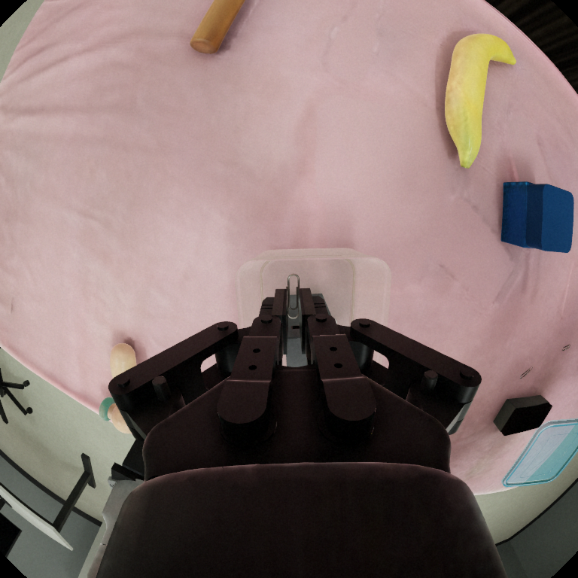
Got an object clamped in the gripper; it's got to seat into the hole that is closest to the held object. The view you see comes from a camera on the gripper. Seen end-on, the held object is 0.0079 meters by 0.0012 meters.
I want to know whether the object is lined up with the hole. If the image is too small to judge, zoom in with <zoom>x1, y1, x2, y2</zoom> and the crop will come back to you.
<zoom>240, 260, 340, 360</zoom>
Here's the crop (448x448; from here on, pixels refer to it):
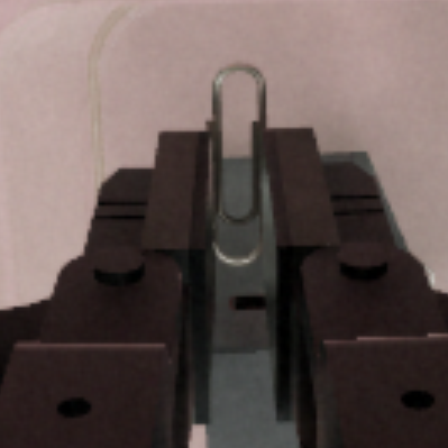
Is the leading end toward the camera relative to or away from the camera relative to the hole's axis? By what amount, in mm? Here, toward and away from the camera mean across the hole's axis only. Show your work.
Leading end at (239, 264), hole at (271, 301)
Gap along the axis ≈ 9.2 mm
Pushed straight in, it lands at (241, 325)
Its miss has a component of 22.9 px toward the camera
Scale that way ≈ 3.03 px/mm
Offset = 22.9 / 3.03 = 7.6 mm
=> Toward, 7.6 mm
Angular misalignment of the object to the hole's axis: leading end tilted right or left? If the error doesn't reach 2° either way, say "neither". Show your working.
Leading end at (239, 264)
20 mm back along its center line: (236, 125)
If it were straight, that would be at (233, 124)
The difference has a component of 2.4 px right
At about 7.65 px/mm, that's 2.4 / 7.65 = 0.3 mm
Its tail end leans asin(0.3 / 20) = 1° that way, so its leading end points left
=> neither
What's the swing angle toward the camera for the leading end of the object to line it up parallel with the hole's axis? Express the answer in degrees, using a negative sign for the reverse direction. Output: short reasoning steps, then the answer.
If it were straight, the object would be seen about 67° from end-on
It's seen about 65° from end-on
Its tail end leans 67 - 65 = 2° toward the camera, so its leading end points away from the camera
=> 2
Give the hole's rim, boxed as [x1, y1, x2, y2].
[231, 293, 311, 310]
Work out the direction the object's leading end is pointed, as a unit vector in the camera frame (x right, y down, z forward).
[0.02, 0.95, 0.32]
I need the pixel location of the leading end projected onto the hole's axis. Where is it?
(269, 243)
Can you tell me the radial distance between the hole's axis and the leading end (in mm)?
8.7 mm
